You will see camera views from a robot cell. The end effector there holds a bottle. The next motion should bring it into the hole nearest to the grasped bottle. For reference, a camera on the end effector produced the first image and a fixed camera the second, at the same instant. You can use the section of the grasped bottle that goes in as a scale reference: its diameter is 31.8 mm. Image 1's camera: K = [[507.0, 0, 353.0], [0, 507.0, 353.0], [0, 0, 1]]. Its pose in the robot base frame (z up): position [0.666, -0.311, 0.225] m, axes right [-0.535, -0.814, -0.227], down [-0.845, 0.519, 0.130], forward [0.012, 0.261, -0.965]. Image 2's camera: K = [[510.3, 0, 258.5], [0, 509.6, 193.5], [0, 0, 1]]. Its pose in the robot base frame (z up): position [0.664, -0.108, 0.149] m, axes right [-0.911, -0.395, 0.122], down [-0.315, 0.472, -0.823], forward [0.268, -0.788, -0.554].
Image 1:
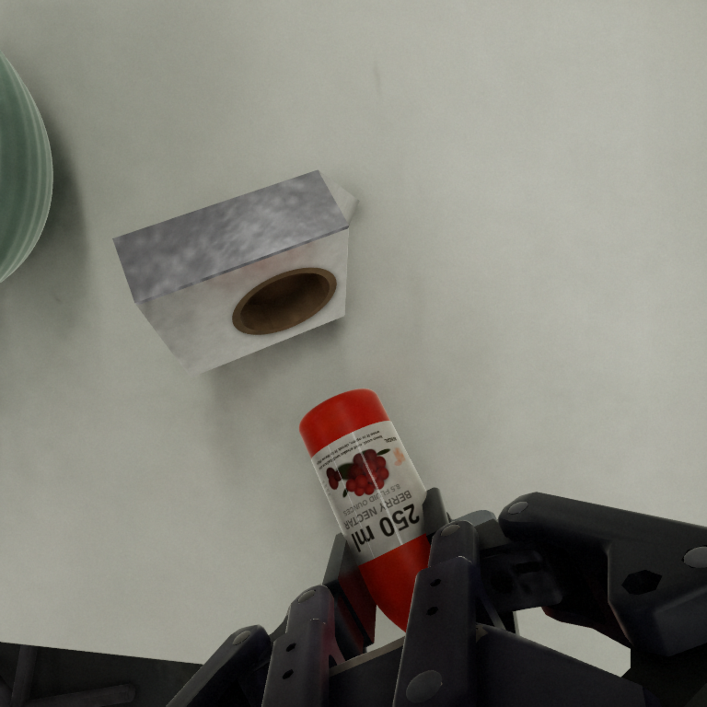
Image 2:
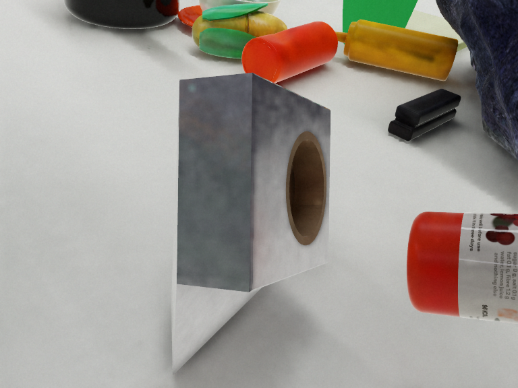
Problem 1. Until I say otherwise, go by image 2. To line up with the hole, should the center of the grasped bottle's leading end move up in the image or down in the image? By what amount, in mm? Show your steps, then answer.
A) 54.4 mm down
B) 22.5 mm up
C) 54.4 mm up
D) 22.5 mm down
Leading end at (413,260), hole at (308,188)
Gap along the axis ≈ 35.0 mm
Pushed straight in, it lands at (310,253)
Its miss has a component of 64.9 px down in the image
Scale that way ≈ 2.88 px/mm
Offset = 64.9 / 2.88 = 22.5 mm
=> B
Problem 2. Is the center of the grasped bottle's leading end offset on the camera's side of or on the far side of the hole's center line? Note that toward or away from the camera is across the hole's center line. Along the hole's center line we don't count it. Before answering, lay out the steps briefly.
Image 2: leading end at (413,260), hole at (308,188)
Image 1: leading end at (335,406), hole at (285,303)
Let g be the gap along the axis, d the offset away from image 2's camera, and s the offset downward in image 2
s ≈ 22.5 mm
In image 2 it looks 33.8 mm out along the axis: 0.94 g + 0.35 d - 0.02 s = 33.8
In image 1 it looks 0.2 mm across the axis (right is positive): 0.98 d - 0.19 s = 0.2
Solving: g = 34.7 mm, d = 4.6 mm
=> Far side
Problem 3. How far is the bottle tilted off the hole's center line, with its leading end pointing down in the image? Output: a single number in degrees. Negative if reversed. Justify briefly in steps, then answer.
Leading end at (413,260)
20 mm back along its center line: (481,265)
If it were straight, that would be at (481,265)
The difference has a component of 0.0 px down in the image
At about 3.32 px/mm, that's 0.0 / 3.32 = 0.0 mm
Its tail end leans asin(0.0 / 20) = 0° that way
=> 0
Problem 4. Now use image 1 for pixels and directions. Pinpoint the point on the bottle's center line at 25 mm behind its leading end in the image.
(364,467)
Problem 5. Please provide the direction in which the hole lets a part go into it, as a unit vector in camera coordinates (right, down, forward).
[-0.43, -0.84, 0.34]
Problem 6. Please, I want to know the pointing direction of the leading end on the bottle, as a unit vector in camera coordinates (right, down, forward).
[-0.42, -0.84, 0.34]
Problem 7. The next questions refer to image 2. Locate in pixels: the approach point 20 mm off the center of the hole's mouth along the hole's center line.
(365,189)
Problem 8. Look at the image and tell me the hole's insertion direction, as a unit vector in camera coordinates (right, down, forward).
[-0.90, -0.02, 0.44]
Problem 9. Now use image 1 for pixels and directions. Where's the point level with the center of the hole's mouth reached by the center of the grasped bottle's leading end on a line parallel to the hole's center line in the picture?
(298,328)
